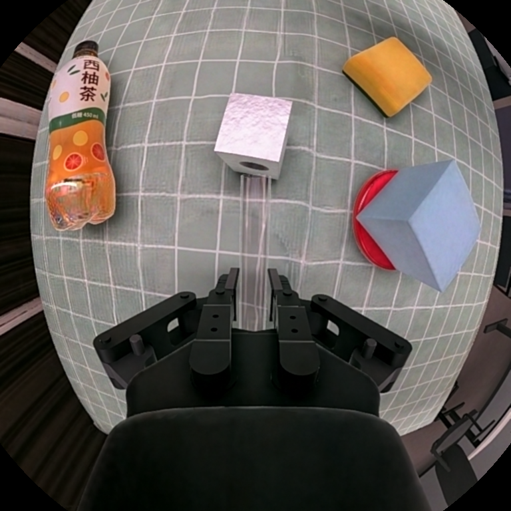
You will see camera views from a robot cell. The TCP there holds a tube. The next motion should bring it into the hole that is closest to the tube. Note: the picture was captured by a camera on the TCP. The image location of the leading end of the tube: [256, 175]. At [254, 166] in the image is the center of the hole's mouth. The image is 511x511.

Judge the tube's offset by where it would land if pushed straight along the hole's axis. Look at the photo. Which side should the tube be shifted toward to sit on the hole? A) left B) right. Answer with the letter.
A
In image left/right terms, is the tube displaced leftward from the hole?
No
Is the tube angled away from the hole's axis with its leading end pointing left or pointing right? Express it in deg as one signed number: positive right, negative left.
-11
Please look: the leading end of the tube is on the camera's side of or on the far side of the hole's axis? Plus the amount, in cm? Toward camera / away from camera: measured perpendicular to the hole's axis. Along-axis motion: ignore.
Hard to tell from this view: probably between 0.90 cm to the camera's side and 0.60 cm to the far side. A closer look or another angle would help.
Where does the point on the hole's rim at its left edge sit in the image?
[239, 163]
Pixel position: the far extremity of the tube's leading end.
[255, 177]
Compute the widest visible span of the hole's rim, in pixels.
31 px
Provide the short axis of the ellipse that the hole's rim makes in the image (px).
6 px
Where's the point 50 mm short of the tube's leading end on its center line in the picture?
[254, 249]
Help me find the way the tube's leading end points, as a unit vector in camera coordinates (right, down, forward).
[0.03, -0.98, -0.22]
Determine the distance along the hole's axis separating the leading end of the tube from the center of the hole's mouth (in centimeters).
0.67 cm
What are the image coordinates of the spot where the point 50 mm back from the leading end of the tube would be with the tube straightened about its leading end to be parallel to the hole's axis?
[239, 248]
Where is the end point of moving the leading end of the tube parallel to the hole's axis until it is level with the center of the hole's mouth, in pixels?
[258, 166]
